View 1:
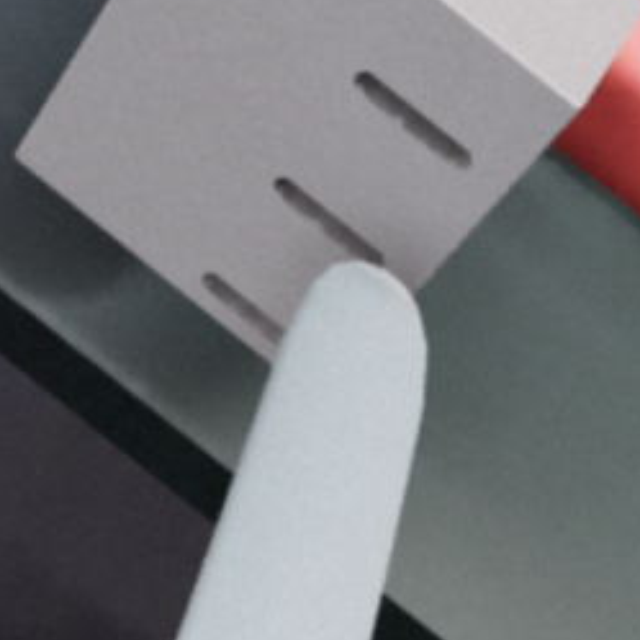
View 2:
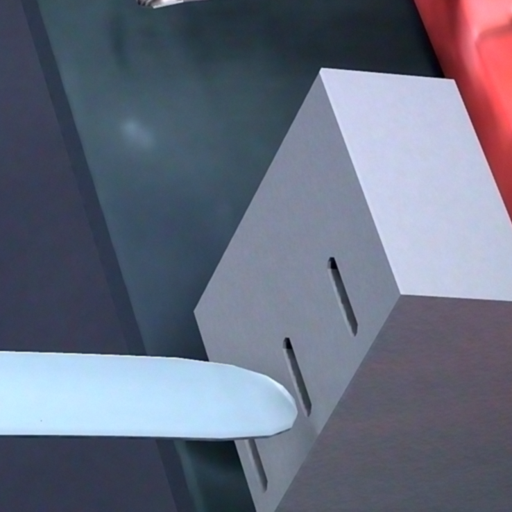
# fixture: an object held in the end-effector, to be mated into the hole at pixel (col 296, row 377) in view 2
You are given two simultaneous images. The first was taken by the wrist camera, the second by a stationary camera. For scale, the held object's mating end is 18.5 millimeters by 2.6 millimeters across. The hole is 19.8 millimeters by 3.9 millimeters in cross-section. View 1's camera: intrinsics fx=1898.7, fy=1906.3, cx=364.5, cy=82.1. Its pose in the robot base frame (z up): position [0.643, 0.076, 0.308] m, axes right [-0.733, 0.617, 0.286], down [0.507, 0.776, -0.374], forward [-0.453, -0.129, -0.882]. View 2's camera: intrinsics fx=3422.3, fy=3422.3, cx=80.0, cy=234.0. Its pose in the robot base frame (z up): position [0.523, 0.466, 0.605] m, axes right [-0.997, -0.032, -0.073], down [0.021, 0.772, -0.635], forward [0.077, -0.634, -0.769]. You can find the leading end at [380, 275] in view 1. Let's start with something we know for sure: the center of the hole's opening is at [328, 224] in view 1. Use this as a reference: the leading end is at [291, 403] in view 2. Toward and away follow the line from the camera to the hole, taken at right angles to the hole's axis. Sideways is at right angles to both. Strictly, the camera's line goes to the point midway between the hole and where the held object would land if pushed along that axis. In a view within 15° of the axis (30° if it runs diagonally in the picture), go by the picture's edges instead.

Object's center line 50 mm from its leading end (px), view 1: [315, 508]
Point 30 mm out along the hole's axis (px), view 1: [234, 346]
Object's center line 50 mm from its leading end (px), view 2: [89, 397]
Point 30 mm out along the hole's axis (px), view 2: [159, 370]
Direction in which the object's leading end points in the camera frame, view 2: [0.79, 0.05, 0.61]
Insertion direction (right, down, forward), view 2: [0.92, 0.06, 0.38]
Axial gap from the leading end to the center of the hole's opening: 5.5 mm
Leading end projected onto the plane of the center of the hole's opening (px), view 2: [316, 404]
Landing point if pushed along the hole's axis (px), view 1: [395, 253]
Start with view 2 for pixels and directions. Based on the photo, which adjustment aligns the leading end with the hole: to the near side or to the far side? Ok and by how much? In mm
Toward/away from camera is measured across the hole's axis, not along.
Far side, 9.2 mm
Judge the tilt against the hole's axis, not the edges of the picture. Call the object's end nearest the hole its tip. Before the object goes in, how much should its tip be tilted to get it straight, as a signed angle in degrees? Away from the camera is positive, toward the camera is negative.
-15°
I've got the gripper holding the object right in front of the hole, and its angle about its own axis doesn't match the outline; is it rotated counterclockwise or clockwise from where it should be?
It's rotated 2° counterclockwise from where it should be.
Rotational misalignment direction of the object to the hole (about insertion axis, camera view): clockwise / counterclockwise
counterclockwise
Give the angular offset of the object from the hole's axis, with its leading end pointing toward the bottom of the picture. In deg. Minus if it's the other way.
-1
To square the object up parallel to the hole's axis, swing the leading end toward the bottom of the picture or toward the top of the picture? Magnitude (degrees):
Down, 1°
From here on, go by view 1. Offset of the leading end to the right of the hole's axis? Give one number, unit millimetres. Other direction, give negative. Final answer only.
10.1
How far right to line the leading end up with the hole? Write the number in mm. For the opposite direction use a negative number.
-10.1
